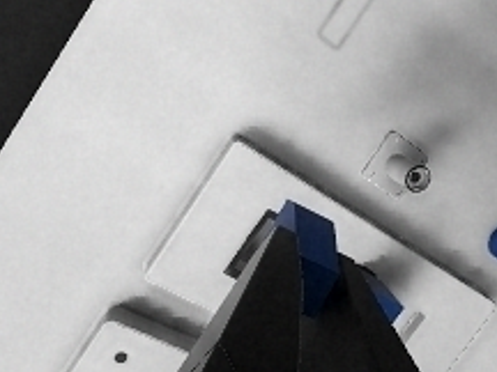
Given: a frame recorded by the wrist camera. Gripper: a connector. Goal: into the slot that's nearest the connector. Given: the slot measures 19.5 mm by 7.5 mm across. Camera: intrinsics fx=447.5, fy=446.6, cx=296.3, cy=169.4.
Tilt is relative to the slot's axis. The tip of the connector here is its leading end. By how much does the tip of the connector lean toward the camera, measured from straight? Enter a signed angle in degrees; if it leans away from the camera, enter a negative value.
-4.5°

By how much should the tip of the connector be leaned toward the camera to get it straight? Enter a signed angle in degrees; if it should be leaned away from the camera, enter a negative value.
4.5°

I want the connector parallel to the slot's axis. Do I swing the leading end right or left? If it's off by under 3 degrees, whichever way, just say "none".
none

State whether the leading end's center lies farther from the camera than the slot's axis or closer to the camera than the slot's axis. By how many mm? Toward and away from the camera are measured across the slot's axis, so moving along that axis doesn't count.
Closer, 16 mm

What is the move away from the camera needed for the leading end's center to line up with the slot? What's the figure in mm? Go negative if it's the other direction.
16

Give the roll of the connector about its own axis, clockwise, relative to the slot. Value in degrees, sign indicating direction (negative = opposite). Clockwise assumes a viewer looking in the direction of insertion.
-5.3

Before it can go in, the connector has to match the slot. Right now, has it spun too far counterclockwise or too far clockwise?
counterclockwise
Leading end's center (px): (280, 238)
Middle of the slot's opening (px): (261, 248)
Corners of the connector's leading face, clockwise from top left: (287, 198), (311, 210), (274, 277), (249, 266)
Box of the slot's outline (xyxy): [233, 217, 288, 279]
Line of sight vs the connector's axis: 22.1 degrees
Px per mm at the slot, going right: 3.3
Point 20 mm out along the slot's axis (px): (273, 281)
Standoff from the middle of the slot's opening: 30 mm
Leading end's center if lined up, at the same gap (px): (280, 302)
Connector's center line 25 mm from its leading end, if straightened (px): (308, 294)
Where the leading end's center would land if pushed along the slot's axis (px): (260, 196)
